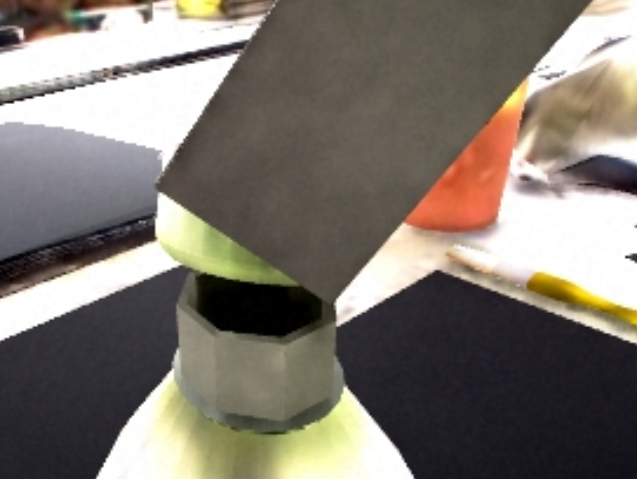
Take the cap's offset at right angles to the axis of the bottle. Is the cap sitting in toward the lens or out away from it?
out

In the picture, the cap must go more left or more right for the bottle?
More right

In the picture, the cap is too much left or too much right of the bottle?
Too much left

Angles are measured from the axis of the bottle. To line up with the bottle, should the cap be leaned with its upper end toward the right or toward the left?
Its upper end should be leaned toward the left.

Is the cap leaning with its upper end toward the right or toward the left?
Its upper end is leaning toward the right.

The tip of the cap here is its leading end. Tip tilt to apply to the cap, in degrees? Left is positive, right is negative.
-6°

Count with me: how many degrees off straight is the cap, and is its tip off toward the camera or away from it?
13 degrees, toward the camera.

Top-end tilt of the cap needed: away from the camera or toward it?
The top end needs tilting 13° toward the camera.

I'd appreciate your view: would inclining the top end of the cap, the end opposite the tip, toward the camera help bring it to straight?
Yes
